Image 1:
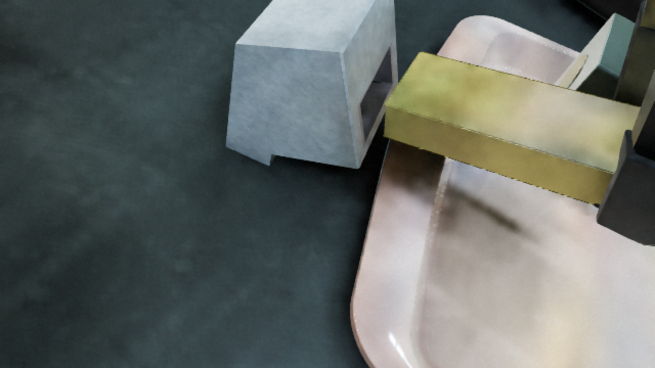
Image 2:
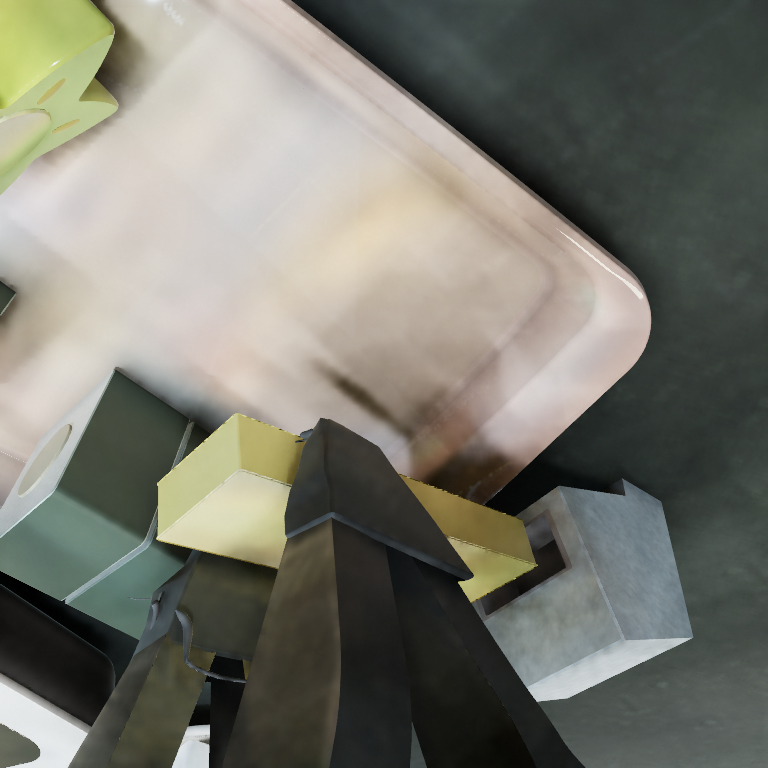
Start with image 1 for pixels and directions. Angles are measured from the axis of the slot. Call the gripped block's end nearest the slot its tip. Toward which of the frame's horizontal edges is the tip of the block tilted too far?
Toward the top edge
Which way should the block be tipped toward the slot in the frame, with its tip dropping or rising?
dropping
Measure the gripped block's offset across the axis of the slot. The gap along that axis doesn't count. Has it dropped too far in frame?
No
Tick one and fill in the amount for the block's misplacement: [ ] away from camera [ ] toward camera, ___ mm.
Away from camera, 2.1 mm
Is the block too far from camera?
Yes
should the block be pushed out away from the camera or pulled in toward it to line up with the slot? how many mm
pulled in toward the camera, 2.1 mm
